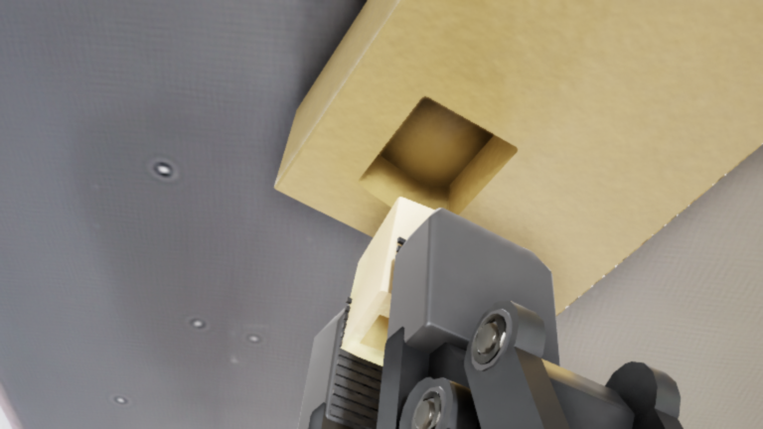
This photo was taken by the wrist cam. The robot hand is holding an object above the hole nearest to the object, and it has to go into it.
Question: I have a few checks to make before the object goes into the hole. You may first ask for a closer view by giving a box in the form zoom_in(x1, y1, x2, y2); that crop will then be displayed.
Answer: zoom_in(230, 20, 580, 370)
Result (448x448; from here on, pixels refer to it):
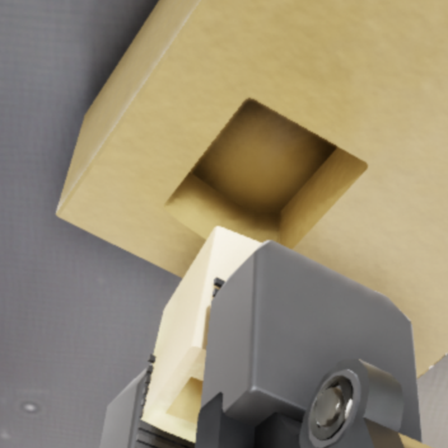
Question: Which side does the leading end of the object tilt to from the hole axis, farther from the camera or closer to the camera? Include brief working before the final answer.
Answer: If it were straight, the object would be seen about 44° from end-on
It's seen about 48° from end-on
Its tail end leans 48 - 44 = 4° farther from the camera, so its leading end points closer to the camera
Answer: closer
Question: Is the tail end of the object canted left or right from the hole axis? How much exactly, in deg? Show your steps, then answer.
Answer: Leading end at [243, 293]
10 mm back along its center line: [231, 366]
If it were straight, that would be at [237, 362]
The difference has a component of 6.4 px left
At about 9.89 px/mm, that's 6.4 / 9.89 = 0.6 mm
Its tail end leans asin(0.6 / 10) = 3° that way, so its leading end points right
Answer: 3° left
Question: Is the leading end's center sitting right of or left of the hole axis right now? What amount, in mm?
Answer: 1.0 mm left
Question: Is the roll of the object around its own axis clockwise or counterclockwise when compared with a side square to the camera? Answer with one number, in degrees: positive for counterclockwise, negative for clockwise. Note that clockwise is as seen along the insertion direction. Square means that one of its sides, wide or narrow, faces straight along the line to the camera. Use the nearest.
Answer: -18
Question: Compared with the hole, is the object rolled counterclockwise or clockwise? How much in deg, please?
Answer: 8° counterclockwise
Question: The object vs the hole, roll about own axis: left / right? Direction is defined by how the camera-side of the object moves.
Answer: left
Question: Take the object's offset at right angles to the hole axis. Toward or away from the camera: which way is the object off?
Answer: Away from the camera
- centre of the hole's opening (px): [259, 191]
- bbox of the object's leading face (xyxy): [160, 224, 332, 354]
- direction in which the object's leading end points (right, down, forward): [0.15, -0.71, 0.69]
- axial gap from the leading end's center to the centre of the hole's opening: 7.1 mm
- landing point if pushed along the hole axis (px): [246, 250]
